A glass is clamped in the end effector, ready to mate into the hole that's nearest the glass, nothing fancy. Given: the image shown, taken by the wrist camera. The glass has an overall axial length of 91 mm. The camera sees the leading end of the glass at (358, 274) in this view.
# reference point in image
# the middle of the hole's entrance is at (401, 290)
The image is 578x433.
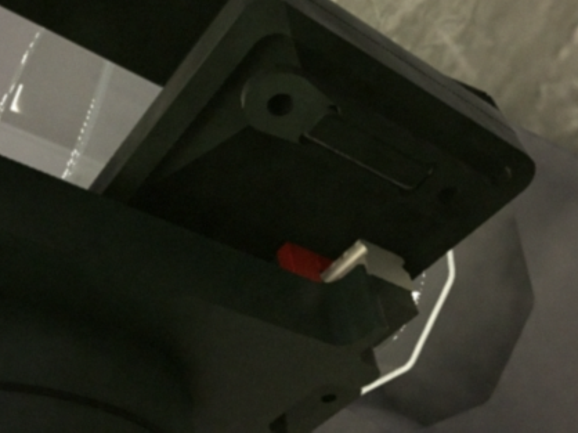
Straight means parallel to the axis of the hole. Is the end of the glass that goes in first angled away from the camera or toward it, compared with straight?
toward
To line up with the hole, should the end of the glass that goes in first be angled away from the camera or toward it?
away
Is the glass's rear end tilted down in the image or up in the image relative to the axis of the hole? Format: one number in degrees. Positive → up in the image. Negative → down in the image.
+1.1
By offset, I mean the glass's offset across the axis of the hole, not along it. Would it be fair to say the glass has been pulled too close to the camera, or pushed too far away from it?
pushed
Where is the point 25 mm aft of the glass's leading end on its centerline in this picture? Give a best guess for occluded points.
(282, 244)
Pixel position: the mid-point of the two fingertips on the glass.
(177, 97)
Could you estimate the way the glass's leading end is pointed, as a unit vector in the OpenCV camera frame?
[0.80, 0.36, 0.48]
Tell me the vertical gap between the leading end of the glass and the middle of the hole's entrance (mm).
18.1
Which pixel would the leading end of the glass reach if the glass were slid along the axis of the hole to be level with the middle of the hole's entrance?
(399, 289)
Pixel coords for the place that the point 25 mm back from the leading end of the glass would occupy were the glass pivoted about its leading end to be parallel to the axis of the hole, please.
(293, 249)
